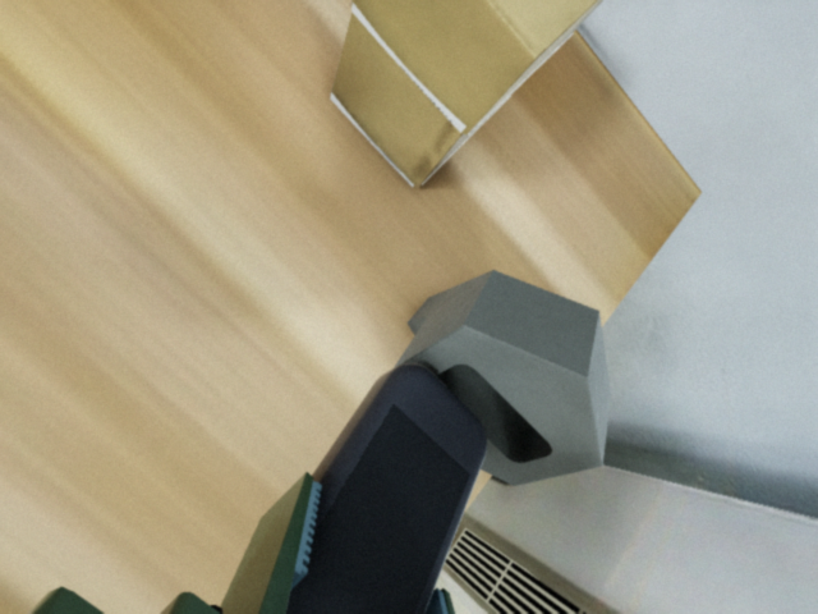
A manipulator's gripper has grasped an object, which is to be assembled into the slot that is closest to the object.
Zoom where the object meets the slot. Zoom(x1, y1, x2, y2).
zoom(180, 204, 590, 614)
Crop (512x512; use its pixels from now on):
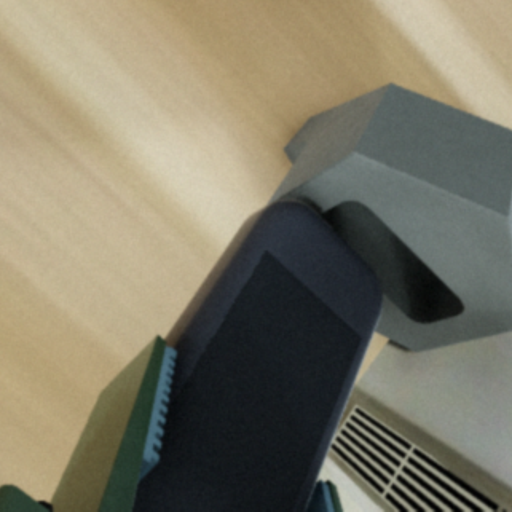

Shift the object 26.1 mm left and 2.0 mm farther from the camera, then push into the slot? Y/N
No. That move goes the wrong way. Tilt the object's back end 4 degrees closer to the camera, pivoting on its leading end. Move the object 26.1 mm right and 2.0 mm farther from the camera. Then guide it straight in.

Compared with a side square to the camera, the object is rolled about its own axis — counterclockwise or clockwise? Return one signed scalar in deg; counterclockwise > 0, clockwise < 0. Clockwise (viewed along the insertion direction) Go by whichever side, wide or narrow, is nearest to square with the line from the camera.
-25

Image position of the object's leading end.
(326, 239)

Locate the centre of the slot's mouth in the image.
(388, 265)

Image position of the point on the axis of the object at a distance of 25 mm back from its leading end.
(300, 289)

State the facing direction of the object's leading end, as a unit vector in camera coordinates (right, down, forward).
[0.44, -0.61, 0.67]

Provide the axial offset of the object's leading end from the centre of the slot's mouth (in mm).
3.6

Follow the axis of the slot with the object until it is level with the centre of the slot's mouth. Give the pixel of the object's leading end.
(329, 233)

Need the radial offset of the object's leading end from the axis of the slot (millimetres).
26.2

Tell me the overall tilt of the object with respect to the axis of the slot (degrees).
4
